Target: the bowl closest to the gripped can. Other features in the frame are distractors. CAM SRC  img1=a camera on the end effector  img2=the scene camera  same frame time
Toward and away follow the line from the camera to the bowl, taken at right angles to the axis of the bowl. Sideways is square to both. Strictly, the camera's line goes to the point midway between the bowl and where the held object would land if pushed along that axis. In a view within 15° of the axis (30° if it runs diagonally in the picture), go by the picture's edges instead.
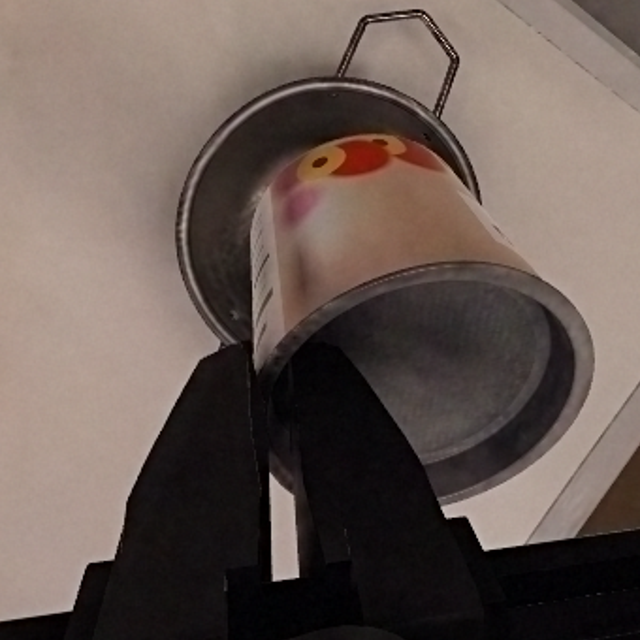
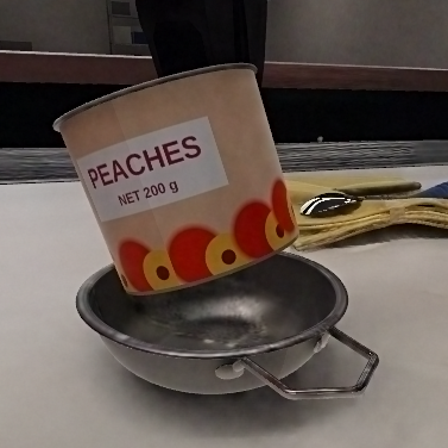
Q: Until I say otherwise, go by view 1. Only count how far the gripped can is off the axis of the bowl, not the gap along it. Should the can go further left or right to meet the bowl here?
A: left
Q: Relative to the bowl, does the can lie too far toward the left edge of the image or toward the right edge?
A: It lies too far toward the right edge.
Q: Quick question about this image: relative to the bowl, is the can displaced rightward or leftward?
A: It's displaced rightward.
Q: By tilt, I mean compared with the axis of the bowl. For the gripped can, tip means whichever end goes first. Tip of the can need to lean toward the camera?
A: No
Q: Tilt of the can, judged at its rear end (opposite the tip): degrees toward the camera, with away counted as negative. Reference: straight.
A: -19°
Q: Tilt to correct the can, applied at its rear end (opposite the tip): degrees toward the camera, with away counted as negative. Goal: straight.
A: 19°
